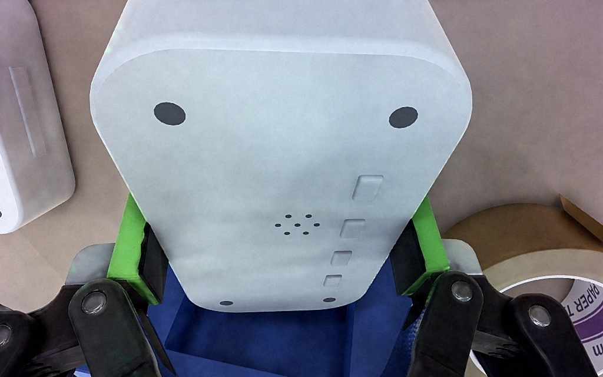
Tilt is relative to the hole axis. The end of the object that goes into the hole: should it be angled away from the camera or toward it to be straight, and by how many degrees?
Toward the camera, 5.7°

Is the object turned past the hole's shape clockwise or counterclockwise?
counterclockwise

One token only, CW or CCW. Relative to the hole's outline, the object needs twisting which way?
CW

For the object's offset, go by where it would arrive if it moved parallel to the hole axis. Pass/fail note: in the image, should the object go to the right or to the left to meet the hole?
To the left

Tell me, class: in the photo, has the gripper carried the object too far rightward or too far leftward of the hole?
It has carried it too far rightward.

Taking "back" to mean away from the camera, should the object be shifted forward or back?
forward

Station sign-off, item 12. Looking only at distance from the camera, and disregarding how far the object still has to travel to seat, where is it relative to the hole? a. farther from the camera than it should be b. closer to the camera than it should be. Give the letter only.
a

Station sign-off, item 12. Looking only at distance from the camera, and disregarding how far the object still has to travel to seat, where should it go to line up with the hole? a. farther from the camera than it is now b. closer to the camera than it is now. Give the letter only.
b
